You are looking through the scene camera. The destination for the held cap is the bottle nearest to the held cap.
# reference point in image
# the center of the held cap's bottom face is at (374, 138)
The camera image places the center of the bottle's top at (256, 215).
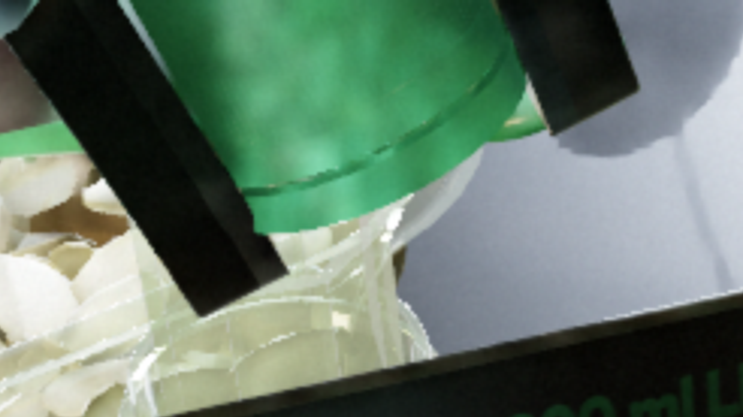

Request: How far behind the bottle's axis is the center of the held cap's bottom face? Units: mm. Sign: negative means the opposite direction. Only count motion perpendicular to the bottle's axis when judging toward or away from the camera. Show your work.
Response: Lower end at (374, 138), bottle at (256, 215)
Gap along the axis ≈ 9.7 mm
Pushed straight on, it lands at (386, 243)
Its miss has a component of 42.6 px toward the viewer
Scale that way ≈ 8.31 px/mm
Offset = 42.6 / 8.31 = 5.1 mm
Answer: -5.1
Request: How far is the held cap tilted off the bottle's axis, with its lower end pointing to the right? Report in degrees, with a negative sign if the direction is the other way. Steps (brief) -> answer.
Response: Lower end at (374, 138)
10 mm back along its center line: (313, 18)
If it were straight, that would be at (360, 22)
The difference has a component of 45.6 px to the left
At about 14.29 px/mm, that's 45.6 / 14.29 = 3.2 mm
Its top leans asin(3.2 / 10) = 19° that way, so its lower end points to the right
Answer: +19
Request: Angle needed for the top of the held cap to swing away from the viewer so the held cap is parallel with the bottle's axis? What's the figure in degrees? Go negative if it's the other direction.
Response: -13
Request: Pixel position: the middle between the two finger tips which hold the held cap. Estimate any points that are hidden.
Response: (367, 116)
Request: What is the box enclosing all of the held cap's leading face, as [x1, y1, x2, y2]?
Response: [222, 46, 528, 236]
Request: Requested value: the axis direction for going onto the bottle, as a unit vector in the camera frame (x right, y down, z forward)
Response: [0.01, 0.68, 0.73]
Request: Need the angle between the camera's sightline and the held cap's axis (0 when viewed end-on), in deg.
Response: 68°
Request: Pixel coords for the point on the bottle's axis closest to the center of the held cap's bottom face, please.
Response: (240, 110)
